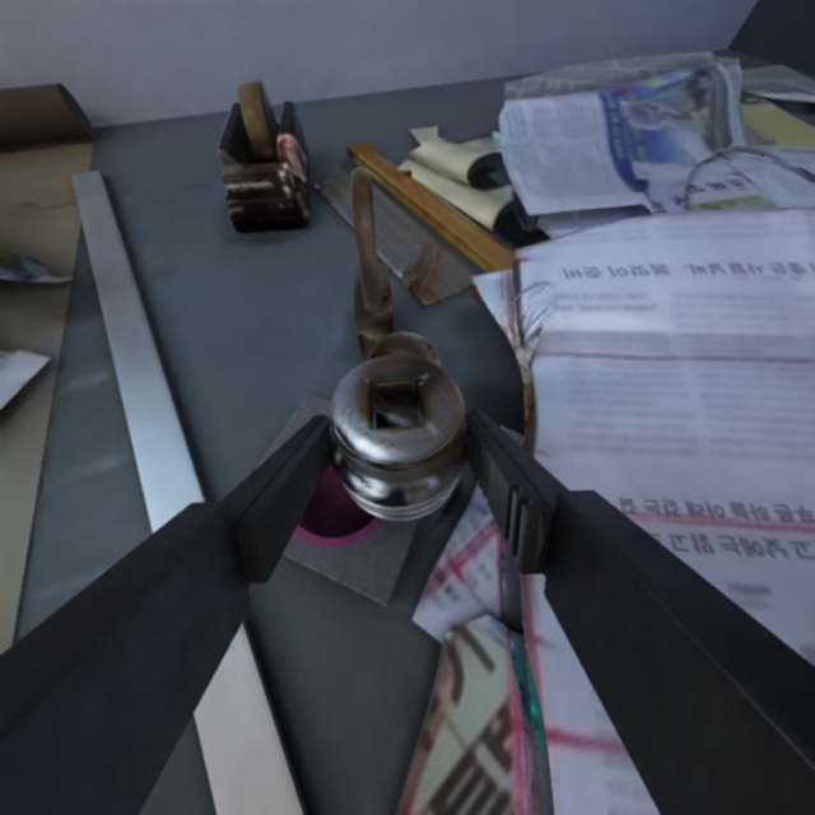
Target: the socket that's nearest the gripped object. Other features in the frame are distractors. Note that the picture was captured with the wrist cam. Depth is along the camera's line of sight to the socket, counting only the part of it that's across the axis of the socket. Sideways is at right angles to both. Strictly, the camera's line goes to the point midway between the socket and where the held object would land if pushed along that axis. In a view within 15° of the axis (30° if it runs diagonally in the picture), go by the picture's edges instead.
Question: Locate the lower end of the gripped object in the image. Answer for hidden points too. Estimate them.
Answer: (400, 459)

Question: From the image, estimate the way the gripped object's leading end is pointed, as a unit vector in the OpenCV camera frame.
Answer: [0.00, 0.53, 0.85]

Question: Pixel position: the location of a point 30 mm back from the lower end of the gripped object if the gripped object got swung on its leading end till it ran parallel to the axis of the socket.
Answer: (400, 424)

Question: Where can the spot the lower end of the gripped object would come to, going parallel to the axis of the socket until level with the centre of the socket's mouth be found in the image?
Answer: (400, 478)

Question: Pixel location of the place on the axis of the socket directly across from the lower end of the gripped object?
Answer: (324, 464)

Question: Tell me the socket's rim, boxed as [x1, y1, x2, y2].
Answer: [285, 435, 388, 537]

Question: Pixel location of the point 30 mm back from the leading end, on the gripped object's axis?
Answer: (398, 418)

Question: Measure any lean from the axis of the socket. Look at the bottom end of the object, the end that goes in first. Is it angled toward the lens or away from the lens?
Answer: toward

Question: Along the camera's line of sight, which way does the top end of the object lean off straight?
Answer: Away from the camera
